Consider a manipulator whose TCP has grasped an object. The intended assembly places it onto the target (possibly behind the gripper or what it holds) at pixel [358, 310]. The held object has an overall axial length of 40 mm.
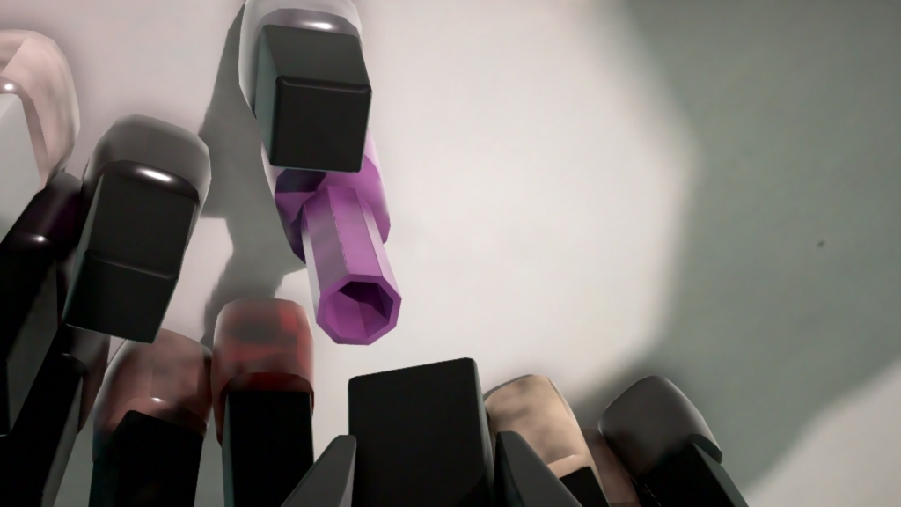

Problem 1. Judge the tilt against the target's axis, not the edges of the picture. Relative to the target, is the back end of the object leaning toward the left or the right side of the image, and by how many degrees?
Toward the left side, 8.8 degrees
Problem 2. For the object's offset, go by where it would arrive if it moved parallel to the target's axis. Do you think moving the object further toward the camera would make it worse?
No
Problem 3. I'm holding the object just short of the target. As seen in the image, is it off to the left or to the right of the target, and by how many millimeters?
To the right, 5.1 mm
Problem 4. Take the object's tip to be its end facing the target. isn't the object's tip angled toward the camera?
no
